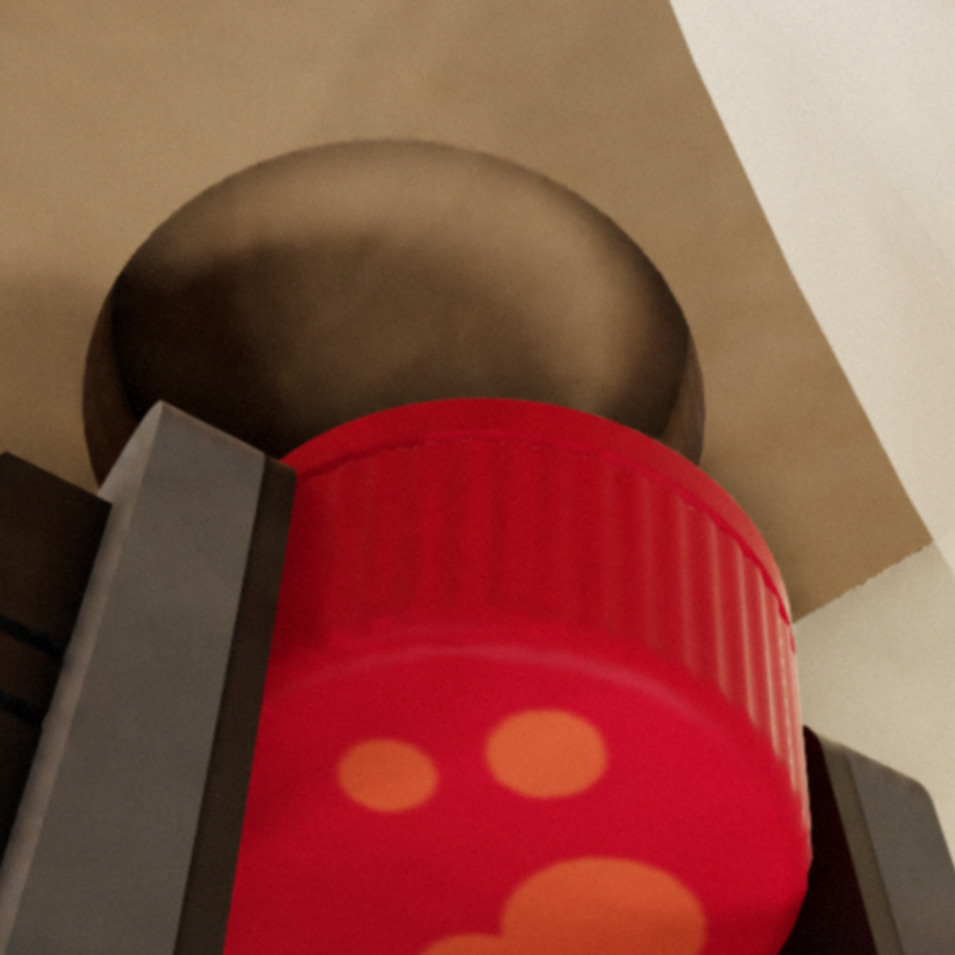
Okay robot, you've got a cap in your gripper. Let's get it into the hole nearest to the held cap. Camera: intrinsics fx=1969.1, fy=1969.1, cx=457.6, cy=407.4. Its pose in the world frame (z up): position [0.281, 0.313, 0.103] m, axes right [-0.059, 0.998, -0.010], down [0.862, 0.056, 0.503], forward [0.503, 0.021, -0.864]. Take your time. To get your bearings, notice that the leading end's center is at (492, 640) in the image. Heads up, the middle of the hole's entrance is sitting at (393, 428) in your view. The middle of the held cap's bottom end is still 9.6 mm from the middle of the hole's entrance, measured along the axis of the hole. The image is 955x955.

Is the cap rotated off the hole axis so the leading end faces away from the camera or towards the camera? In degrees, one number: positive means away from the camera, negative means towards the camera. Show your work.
Leading end at (492, 640)
10 mm back along its center line: (480, 785)
If it were straight, that would be at (493, 774)
The difference has a component of 12.1 px away from the camera
At about 16.97 px/mm, that's 12.1 / 16.97 = 0.7 mm
Its back end leans asin(0.7 / 10) = 4° that way, so its leading end points towards the camera
So: -4
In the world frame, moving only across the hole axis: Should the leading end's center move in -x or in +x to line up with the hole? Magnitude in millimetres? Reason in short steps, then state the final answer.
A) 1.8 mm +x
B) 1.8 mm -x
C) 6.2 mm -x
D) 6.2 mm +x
Move right ≈ -5.3 mm, along [-0.03, 1.00, 0.00]
Move away from the camera ≈ -6.4 mm, along [1.00, 0.03, 0.00]
x: -5.3 × -0.03 + -6.4 × 1.0 = -6.2 mm
So: C
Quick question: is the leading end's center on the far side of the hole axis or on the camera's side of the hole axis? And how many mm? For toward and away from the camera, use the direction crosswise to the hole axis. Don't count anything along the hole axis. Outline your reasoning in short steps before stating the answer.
Leading end at (492, 640), hole at (393, 428)
Gap along the axis ≈ 9.6 mm
Pushed straight in, it lands at (491, 532)
Its miss has a component of 101.7 px away from the camera
Scale that way ≈ 15.95 px/mm
Offset = 101.7 / 15.95 = 6.4 mm
So: far side, 6.4 mm
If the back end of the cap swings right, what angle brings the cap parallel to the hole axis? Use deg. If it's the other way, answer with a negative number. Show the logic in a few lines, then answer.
Leading end at (492, 640)
10 mm back along its center line: (480, 785)
If it were straight, that would be at (493, 774)
The difference has a component of 12.1 px left
At about 22.06 px/mm, that's 12.1 / 22.06 = 0.5 mm
Its back end leans asin(0.5 / 10) = 3° that way, so its leading end points right
So: 3
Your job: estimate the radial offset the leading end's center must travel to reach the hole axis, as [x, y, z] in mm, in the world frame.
[-6.2, -5.5, 0.0]
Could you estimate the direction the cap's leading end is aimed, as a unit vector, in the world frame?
[-0.07, 0.05, -1.00]
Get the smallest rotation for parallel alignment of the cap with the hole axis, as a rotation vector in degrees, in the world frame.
[-3, -4, 0]
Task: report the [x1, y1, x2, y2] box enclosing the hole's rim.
[83, 139, 705, 675]
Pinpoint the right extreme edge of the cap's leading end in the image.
(789, 660)
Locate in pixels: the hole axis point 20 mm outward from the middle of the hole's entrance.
(376, 664)
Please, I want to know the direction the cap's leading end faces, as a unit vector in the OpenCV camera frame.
[0.07, -0.56, 0.82]
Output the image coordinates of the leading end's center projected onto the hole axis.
(386, 530)
